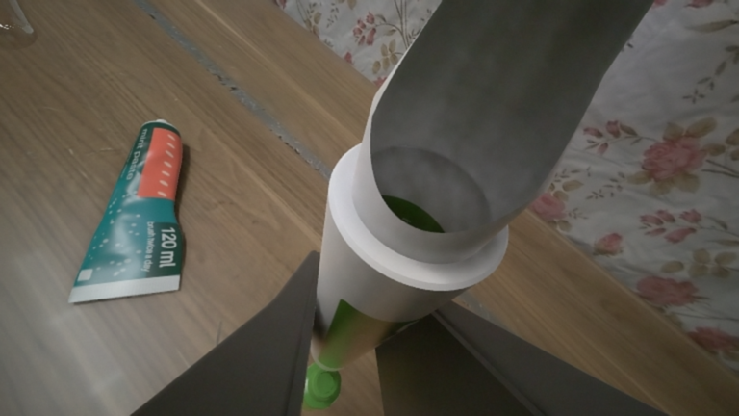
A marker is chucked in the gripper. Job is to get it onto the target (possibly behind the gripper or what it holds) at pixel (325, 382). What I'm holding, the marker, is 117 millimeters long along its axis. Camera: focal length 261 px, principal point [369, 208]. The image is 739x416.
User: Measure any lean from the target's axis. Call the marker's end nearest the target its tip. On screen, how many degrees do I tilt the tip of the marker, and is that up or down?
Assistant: 3°, down

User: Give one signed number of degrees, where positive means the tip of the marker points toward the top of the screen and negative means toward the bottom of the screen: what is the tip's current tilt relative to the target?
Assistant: 3

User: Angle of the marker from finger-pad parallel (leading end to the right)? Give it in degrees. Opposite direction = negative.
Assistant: 0

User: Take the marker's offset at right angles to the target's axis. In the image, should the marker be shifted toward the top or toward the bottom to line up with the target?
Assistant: Toward the bottom

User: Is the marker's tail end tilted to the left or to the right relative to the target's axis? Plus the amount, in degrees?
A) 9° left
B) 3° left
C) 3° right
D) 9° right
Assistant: A

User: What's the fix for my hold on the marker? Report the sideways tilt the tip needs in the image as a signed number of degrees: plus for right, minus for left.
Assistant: -9°
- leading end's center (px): [333, 344]
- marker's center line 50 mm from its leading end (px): [353, 311]
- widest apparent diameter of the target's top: 33 px
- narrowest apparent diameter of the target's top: 27 px
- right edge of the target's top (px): [338, 382]
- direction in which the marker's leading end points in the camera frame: [-0.20, 0.57, 0.80]
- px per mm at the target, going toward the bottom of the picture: 3.1
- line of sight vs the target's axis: 13°

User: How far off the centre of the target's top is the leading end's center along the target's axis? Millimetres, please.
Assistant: Unclear when looking along the axis: roughly 9 to 23 mm. A side view would help.
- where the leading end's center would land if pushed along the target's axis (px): [326, 350]
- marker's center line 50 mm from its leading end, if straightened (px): [384, 302]
